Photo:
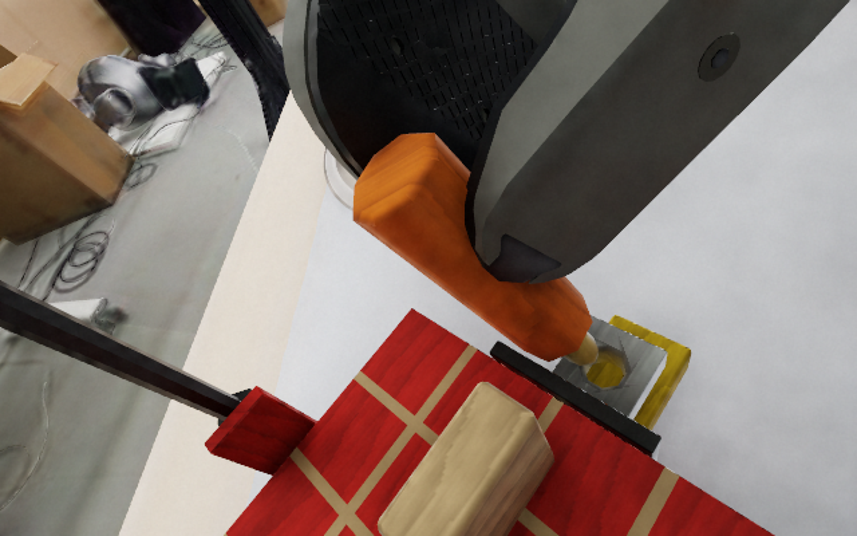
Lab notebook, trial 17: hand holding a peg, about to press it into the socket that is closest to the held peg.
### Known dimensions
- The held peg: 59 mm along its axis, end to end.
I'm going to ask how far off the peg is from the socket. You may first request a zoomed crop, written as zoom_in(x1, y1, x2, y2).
zoom_in(450, 220, 640, 410)
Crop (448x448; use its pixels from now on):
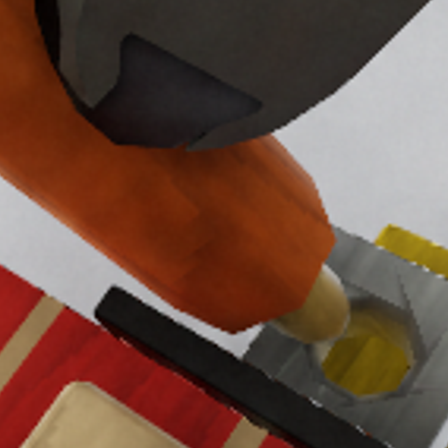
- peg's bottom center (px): (329, 323)
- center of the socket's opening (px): (363, 347)
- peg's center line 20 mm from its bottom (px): (218, 222)
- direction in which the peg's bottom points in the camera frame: [0.62, 0.49, 0.62]
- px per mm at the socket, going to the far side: 11.5
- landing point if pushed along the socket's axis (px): (329, 328)
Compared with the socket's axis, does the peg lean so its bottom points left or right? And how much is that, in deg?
19 degrees right
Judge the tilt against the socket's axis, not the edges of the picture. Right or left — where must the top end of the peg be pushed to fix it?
It must be pushed to the right.
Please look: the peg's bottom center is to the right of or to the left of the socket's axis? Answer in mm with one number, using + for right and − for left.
-2.5
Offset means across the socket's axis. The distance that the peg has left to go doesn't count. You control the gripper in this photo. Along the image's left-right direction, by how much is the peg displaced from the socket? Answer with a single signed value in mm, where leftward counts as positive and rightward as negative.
+2.5 mm
